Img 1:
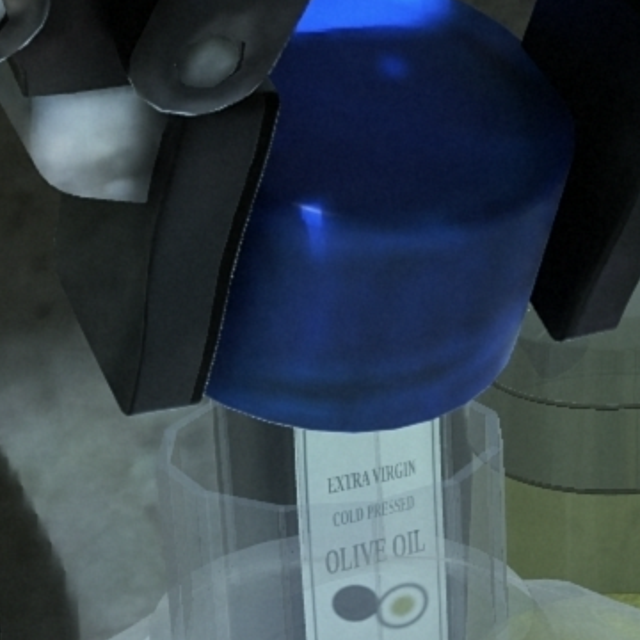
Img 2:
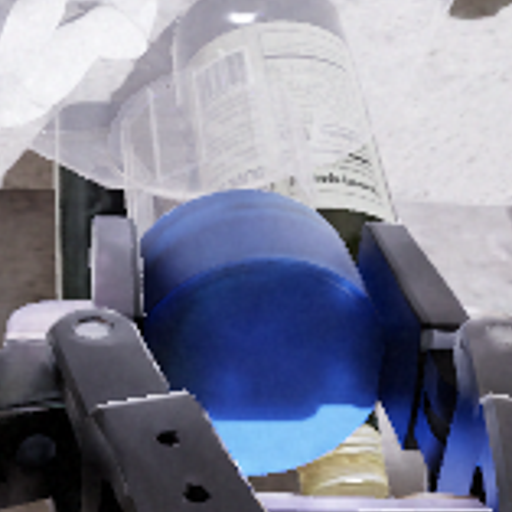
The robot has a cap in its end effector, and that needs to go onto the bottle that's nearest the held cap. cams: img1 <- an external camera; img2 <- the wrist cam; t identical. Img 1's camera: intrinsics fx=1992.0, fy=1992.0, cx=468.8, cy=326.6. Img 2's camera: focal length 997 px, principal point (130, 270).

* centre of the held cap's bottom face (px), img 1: (315, 291)
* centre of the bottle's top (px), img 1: (330, 438)
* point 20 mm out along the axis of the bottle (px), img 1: (319, 254)
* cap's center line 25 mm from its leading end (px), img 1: (360, 91)
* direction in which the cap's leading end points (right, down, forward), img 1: [-0.22, 0.73, 0.64]
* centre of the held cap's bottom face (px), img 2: (234, 291)
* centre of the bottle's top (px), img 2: (222, 218)
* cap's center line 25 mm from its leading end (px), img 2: (255, 372)
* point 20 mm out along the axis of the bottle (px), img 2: (235, 308)
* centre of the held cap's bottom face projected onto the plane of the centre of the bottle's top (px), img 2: (224, 220)
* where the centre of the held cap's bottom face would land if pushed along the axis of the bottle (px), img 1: (324, 437)

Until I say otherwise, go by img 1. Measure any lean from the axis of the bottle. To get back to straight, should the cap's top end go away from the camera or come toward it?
Away

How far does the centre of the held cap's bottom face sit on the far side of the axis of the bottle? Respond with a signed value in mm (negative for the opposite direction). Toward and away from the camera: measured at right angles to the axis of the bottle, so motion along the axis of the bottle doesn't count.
0.2

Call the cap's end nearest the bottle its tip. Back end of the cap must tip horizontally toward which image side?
Left

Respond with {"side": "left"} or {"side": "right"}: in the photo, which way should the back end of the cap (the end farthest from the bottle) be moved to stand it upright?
{"side": "left"}

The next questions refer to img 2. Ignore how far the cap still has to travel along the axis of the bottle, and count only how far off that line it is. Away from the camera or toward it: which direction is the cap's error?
Away from the camera.

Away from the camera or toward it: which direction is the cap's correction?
Toward the camera.
